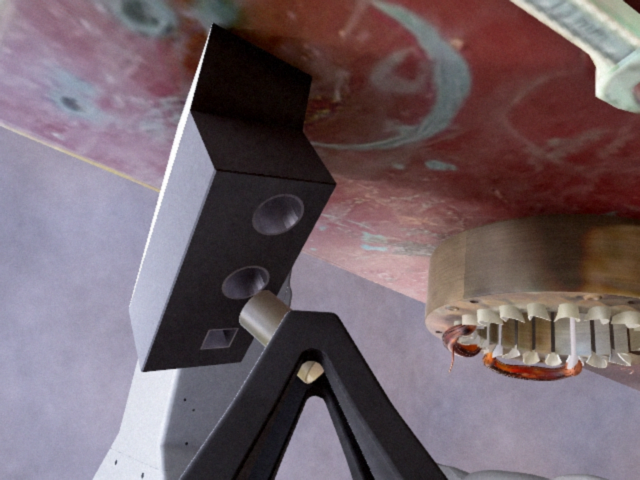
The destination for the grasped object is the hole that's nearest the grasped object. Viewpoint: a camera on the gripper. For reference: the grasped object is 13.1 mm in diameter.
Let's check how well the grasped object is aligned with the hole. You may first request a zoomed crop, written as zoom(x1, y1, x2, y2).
zoom(180, 220, 310, 350)
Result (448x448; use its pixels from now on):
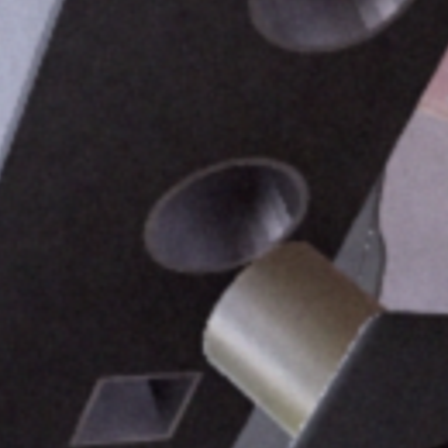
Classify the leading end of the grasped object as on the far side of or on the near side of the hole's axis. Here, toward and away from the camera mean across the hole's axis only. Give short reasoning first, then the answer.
Leading end at (259, 301), hole at (227, 217)
Gap along the axis ≈ 11.6 mm
Pushed straight in, it lands at (221, 204)
Its miss has a component of 14.1 px to the near side
Scale that way ≈ 6.66 px/mm
Offset = 14.1 / 6.66 = 2.1 mm
=> Near side
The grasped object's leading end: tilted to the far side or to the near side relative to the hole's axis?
Near side
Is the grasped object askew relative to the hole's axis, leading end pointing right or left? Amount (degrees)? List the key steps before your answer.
Leading end at (259, 301)
10 mm back along its center line: (339, 371)
If it were straight, that would be at (295, 393)
The difference has a component of 49.2 px right
At about 11.99 px/mm, that's 49.2 / 11.99 = 4.1 mm
Its back end leans asin(4.1 / 10) = 24° that way, so its leading end points left
=> Left, 24 degrees
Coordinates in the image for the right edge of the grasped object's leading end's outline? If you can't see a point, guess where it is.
(313, 250)
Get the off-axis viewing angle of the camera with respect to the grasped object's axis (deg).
64 degrees
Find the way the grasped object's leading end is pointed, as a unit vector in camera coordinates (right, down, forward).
[-0.73, -0.53, 0.42]
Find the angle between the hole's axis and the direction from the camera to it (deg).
53 degrees
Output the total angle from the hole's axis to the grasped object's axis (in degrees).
25 degrees
